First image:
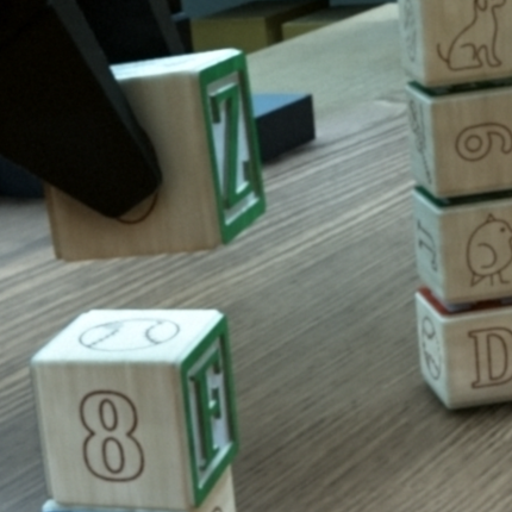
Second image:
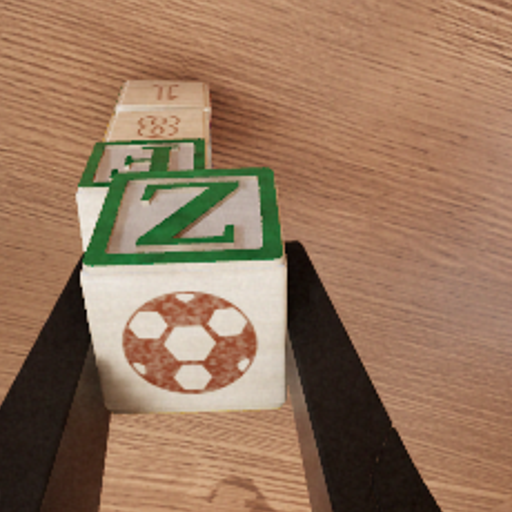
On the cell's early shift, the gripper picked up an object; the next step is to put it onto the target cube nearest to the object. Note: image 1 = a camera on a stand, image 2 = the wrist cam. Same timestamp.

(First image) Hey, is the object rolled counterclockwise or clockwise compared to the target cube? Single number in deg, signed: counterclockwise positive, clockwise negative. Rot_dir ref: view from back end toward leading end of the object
2
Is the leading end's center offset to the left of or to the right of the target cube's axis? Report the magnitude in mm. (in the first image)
8.4 mm right
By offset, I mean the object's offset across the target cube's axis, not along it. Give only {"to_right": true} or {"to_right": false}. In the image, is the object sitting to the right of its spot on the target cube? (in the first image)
{"to_right": true}
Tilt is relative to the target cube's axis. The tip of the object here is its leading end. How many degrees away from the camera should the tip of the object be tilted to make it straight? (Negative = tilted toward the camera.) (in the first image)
5°
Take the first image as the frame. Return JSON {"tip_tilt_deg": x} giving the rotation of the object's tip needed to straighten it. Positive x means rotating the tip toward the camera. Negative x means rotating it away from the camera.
{"tip_tilt_deg": -5}
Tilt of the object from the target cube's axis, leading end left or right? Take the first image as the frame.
Right
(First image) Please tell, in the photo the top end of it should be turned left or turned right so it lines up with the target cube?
right
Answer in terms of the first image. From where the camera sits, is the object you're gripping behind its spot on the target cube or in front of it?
In front
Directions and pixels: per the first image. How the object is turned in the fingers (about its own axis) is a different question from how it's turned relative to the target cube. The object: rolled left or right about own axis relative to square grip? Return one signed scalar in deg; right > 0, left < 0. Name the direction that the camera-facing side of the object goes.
-1
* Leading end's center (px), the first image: (164, 238)
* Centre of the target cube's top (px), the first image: (129, 332)
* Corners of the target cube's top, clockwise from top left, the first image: (26, 359), (84, 307), (227, 307), (179, 361)
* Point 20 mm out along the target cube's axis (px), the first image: (116, 231)
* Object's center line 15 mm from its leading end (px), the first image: (151, 153)
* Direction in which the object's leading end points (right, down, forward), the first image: [0.17, 0.96, 0.21]
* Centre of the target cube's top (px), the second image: (146, 244)
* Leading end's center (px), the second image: (199, 237)
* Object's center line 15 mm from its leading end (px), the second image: (195, 285)
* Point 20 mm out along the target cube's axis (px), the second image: (140, 294)
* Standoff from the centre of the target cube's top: 22.0 mm
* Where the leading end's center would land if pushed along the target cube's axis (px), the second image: (197, 188)
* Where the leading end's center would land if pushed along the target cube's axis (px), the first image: (178, 356)
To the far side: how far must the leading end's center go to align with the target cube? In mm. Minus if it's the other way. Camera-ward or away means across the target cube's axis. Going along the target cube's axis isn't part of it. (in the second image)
15.1
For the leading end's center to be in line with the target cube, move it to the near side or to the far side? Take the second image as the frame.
Far side
